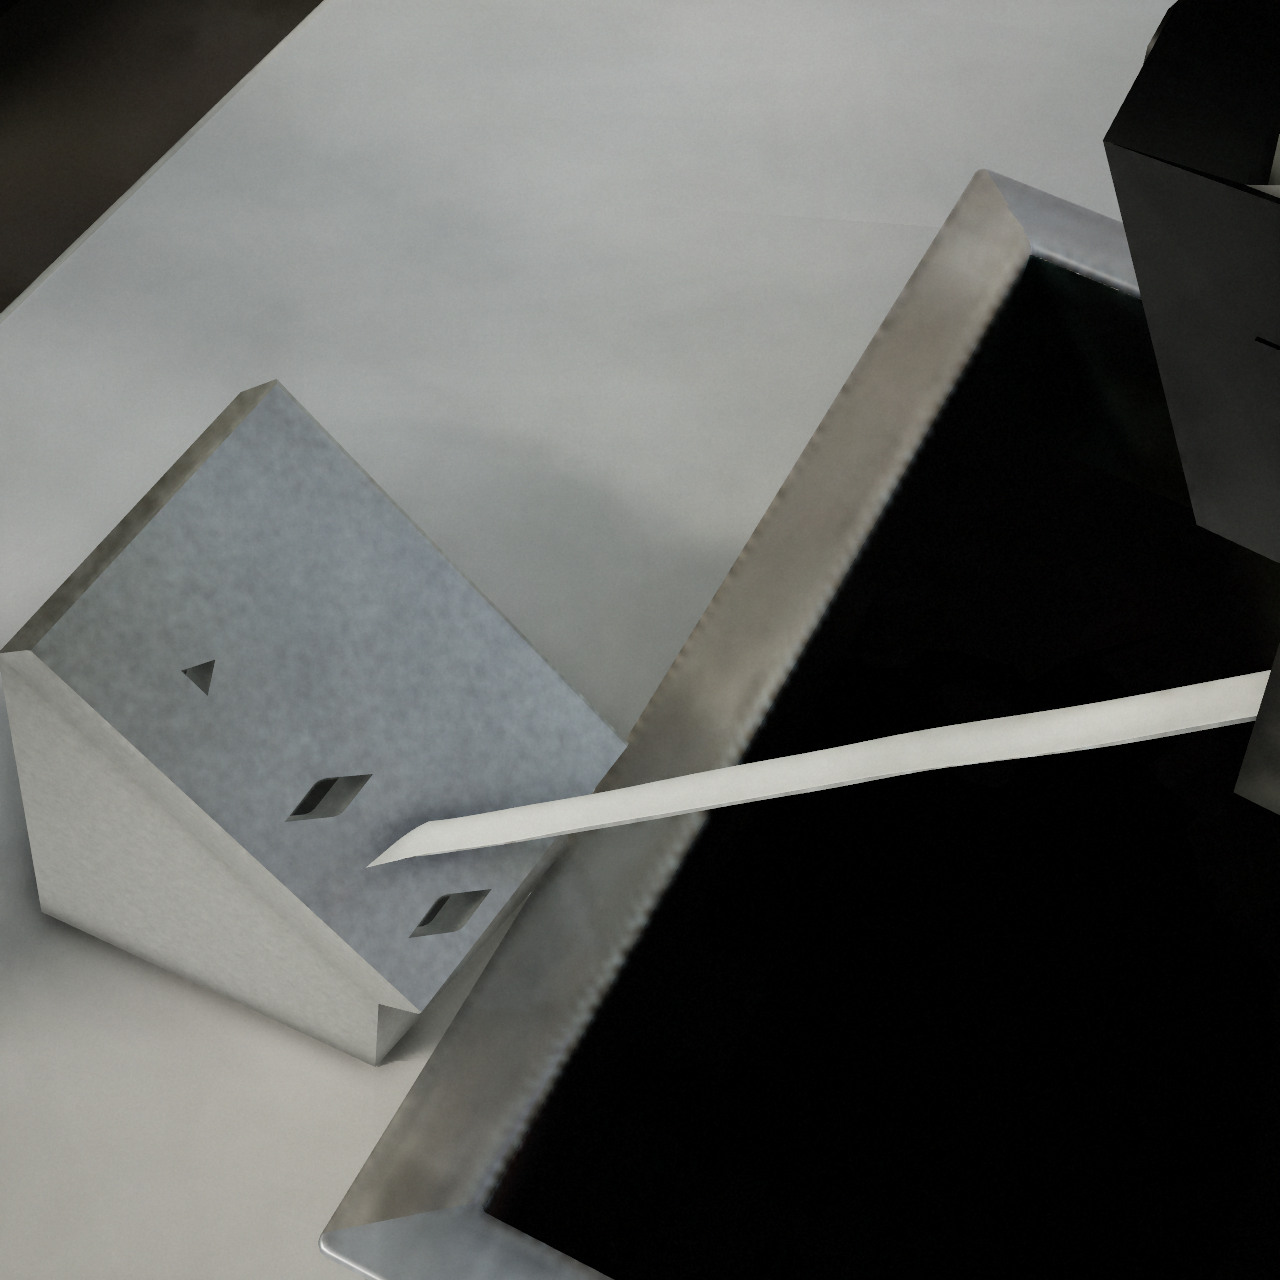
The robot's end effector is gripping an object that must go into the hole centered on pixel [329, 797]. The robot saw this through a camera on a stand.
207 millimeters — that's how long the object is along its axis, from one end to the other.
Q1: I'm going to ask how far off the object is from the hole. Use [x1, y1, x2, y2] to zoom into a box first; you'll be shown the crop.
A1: [100, 630, 580, 1110]
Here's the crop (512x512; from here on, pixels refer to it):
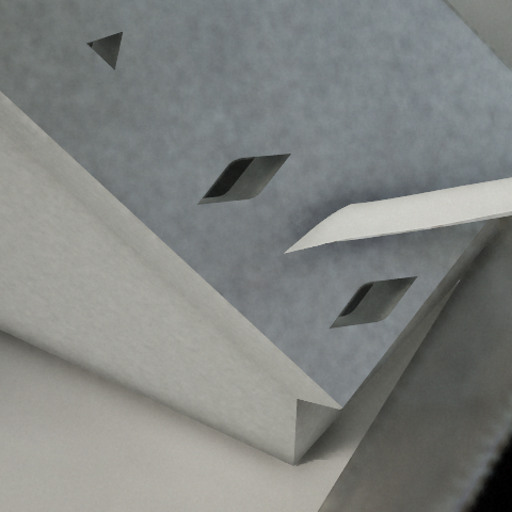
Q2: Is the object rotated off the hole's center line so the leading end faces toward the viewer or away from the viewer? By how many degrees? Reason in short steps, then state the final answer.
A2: Leading end at (317, 226)
30 mm back along its center line: (460, 202)
If it were straight, that would be at (420, 237)
The difference has a component of 40.4 px away from the viewer
At about 7.34 px/mm, that's 40.4 / 7.34 = 5.5 mm
Its tail end leans asin(5.5 / 30) = 11° that way, so its leading end points toward the viewer
=> Toward, 11°
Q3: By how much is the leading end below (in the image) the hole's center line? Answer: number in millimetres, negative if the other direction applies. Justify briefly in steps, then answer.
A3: Leading end at (317, 226), hole at (244, 178)
Gap along the axis ≈ 7.0 mm
Pushed straight in, it lands at (295, 224)
Its miss has a component of 41.8 px toward the bottom of the picture
Scale that way ≈ 7.55 px/mm
Offset = 41.8 / 7.55 = 5.5 mm
=> +5.5
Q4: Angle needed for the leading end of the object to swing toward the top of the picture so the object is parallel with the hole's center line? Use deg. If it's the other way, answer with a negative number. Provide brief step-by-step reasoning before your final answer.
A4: Leading end at (317, 226)
30 mm back along its center line: (460, 202)
If it were straight, that would be at (420, 237)
The difference has a component of 37.8 px toward the top of the picture
At about 8.28 px/mm, that's 37.8 / 8.28 = 4.6 mm
Its tail end leans asin(4.6 / 30) = 9° that way, so its leading end points toward the bottom of the picture
=> +9
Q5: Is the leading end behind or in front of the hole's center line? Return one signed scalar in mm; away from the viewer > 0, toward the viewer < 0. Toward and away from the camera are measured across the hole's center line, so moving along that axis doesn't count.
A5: +7.9
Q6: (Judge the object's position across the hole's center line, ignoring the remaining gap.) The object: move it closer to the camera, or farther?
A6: Closer
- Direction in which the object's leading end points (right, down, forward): [-0.66, 0.16, 0.73]
